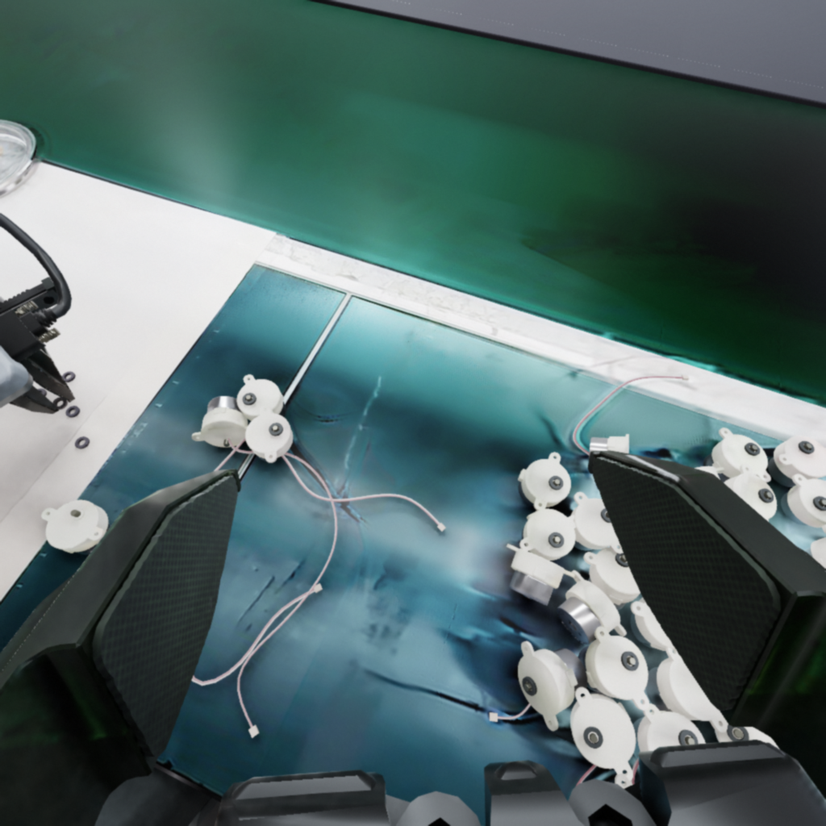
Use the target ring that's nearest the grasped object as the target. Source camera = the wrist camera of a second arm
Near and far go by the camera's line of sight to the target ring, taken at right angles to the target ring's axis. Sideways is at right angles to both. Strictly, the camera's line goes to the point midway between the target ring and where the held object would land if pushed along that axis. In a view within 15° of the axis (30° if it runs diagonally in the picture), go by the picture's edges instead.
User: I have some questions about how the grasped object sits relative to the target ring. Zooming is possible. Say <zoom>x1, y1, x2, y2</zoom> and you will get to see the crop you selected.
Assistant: <zoom>10, 360, 110, 460</zoom>
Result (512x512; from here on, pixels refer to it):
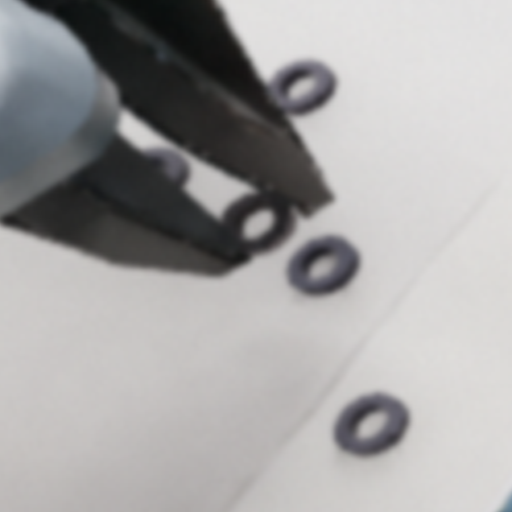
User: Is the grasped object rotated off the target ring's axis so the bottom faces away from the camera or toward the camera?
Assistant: away
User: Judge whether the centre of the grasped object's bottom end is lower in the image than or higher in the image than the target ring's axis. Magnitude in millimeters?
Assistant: 0 mm
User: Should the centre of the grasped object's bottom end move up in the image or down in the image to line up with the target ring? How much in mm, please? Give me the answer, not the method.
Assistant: 0 mm
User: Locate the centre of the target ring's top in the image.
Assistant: (319, 262)
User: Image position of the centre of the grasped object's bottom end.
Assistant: (262, 226)
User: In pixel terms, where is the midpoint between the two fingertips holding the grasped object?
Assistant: (271, 236)
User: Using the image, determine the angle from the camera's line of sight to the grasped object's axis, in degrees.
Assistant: 38
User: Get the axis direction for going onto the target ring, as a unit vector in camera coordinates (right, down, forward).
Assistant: [-0.02, 0.46, 0.89]
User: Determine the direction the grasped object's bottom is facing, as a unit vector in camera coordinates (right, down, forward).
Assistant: [-0.09, 0.36, 0.93]
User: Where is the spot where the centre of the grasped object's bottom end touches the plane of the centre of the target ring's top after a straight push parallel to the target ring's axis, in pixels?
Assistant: (316, 264)
